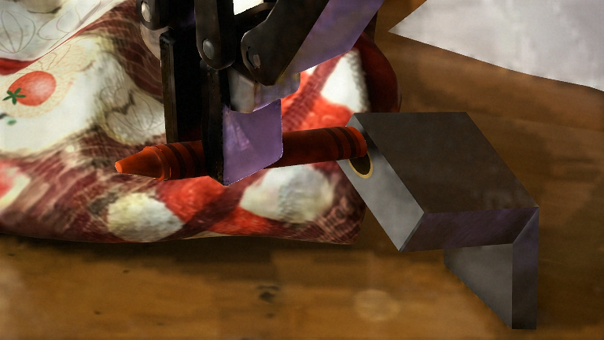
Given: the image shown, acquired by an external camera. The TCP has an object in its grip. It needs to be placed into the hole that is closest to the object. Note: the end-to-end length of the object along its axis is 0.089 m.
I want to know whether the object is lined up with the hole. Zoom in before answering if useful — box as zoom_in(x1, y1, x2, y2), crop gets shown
zoom_in(260, 80, 420, 240)
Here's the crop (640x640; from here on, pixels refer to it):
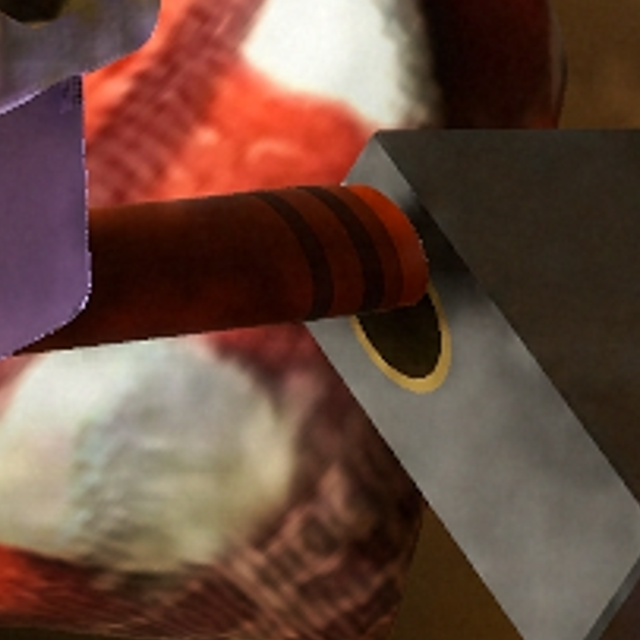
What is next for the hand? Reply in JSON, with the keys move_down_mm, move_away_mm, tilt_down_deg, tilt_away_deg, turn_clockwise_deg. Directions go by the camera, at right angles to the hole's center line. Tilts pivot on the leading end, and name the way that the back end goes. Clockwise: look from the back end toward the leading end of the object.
{"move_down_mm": 4.8, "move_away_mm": 2.8, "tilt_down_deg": -3, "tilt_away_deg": 4, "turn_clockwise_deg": 0}
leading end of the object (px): (386,244)
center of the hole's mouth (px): (393,308)
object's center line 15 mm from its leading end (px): (242,259)
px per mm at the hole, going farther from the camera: 8.9
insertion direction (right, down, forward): [0.77, -0.03, 0.64]
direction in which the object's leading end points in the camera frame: [0.72, -0.09, 0.69]
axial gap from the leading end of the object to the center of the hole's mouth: 2.9 mm
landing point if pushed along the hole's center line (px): (416,243)
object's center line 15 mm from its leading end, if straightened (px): (232,247)
